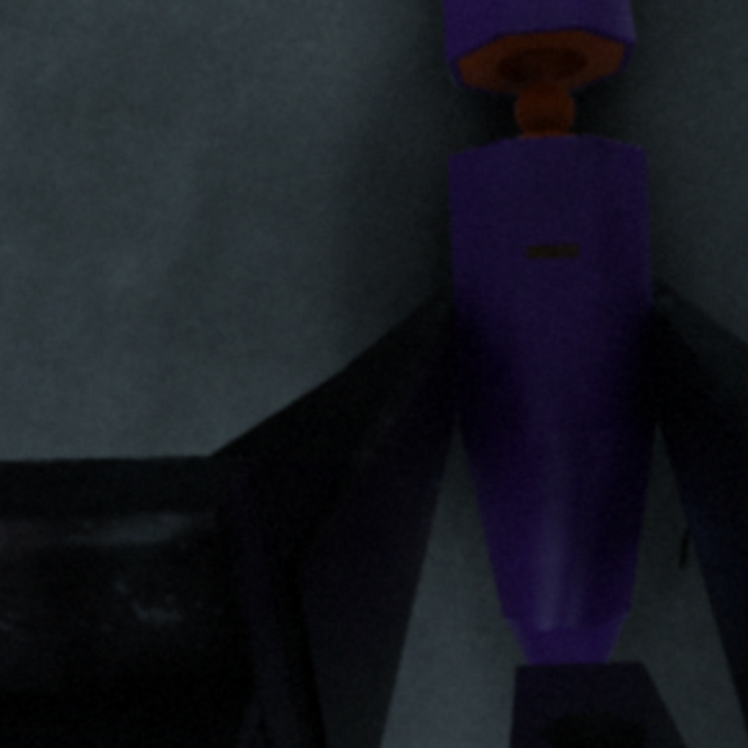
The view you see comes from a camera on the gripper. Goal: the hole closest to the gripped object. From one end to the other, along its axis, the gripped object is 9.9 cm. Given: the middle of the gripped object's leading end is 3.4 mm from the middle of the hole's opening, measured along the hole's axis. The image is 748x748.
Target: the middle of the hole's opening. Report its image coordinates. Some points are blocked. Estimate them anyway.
(541, 65)

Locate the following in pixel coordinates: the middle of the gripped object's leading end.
(543, 83)

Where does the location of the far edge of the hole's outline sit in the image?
(543, 79)

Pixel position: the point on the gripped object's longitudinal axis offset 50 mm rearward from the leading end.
(555, 364)

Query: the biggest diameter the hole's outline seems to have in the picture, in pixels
89 px

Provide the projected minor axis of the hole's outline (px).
31 px

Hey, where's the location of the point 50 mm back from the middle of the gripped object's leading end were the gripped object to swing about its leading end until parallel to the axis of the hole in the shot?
(572, 362)

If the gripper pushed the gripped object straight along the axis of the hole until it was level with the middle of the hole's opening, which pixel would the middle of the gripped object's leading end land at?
(541, 65)

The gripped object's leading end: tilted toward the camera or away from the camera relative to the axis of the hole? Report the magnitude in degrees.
away, 1°

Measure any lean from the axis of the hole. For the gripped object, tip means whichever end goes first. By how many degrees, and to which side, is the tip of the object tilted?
3° to the right

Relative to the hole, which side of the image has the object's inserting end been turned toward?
Right

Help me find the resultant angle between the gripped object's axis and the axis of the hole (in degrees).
3°
